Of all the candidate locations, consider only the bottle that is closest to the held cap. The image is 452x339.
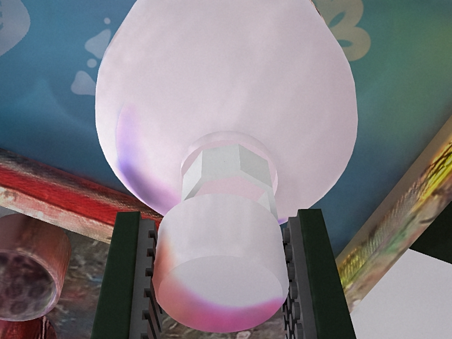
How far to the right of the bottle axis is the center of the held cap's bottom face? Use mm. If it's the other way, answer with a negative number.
-2.5
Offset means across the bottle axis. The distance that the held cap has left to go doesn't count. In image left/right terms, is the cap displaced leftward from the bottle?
Yes
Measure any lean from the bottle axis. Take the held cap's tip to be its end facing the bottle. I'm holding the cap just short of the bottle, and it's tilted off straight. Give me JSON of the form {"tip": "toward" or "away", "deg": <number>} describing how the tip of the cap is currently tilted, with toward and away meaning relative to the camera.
{"tip": "toward", "deg": 5.8}
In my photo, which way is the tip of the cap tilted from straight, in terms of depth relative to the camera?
Toward the camera
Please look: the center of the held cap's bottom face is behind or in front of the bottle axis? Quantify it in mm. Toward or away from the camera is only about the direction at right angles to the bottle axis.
behind, 3.7 mm
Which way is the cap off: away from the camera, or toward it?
away
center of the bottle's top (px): [230, 211]
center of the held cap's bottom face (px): [220, 239]
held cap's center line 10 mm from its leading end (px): [221, 273]
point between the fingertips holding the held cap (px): [220, 252]
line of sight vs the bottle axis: 36.0°
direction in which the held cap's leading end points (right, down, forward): [-0.03, -0.60, 0.80]
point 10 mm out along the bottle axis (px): [231, 239]
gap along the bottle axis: 5.2 mm
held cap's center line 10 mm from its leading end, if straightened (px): [220, 270]
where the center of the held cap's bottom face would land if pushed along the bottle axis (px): [219, 224]
